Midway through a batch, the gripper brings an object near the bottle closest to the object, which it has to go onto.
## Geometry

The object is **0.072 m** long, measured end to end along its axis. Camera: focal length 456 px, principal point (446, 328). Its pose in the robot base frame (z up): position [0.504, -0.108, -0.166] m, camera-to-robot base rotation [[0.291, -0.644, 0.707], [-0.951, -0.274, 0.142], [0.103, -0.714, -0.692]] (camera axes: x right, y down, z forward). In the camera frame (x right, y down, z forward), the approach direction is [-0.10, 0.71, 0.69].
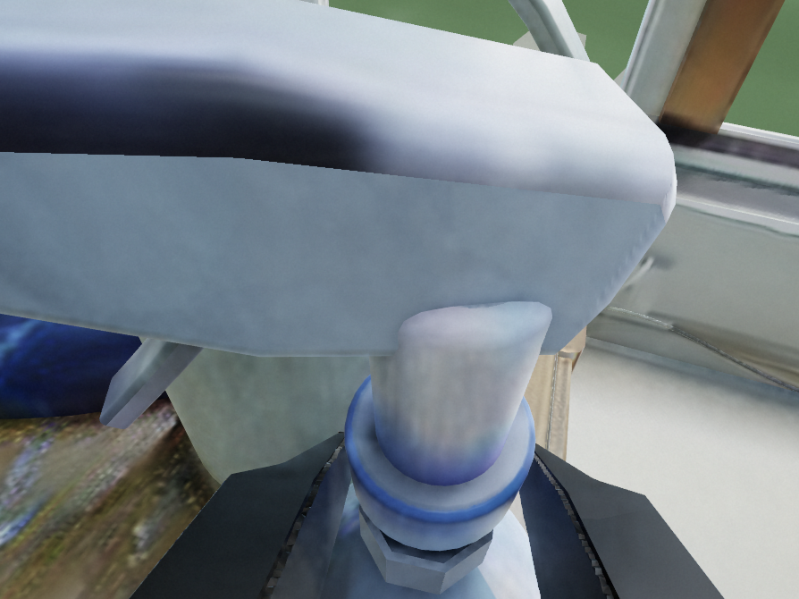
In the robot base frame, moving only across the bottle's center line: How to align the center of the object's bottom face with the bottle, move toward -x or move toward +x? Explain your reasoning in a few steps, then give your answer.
Move to the right ≈ 0.1 mm, along [0.16, -0.99, 0.00]
Move away from the viewer ≈ -5.5 mm, along [0.99, 0.16, 0.00]
x: 0.1 × 0.16 + -5.5 × 0.99 = -5.4 mm
=> -x
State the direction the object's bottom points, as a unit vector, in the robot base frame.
[0.11, 0.01, -0.99]
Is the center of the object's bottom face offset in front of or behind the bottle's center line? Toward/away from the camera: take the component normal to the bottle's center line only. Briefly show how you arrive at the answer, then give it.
Bottom at (436, 460), bottle at (430, 497)
Gap along the axis ≈ 4.0 mm
Pushed straight on, it lands at (434, 471)
Its miss has a component of 26.6 px away from the viewer
Scale that way ≈ 4.8 px/mm
Offset = 26.6 / 4.8 = 5.5 mm
=> Behind
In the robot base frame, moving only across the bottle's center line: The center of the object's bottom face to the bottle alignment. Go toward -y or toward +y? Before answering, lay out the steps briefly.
Move to the right ≈ 0.1 mm, along [0.16, -0.99, 0.00]
Move away from the viewer ≈ -5.5 mm, along [0.99, 0.16, 0.00]
y: 0.1 × -0.99 + -5.5 × 0.16 = -1.0 mm
=> -y
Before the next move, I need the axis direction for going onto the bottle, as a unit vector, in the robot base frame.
[0.00, 0.00, -1.00]
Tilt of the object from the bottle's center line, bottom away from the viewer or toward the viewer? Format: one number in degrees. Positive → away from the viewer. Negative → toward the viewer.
6
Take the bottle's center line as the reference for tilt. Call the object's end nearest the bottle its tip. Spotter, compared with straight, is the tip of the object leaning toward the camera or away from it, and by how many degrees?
Away from the camera, 6°
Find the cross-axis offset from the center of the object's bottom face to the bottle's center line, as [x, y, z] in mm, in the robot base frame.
[-5.4, -1.0, 0.0]
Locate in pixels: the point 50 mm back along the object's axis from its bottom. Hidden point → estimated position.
(462, 271)
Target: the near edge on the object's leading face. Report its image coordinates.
(421, 549)
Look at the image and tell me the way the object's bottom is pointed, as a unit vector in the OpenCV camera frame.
[-0.08, 0.64, 0.76]
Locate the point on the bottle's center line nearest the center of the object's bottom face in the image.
(432, 487)
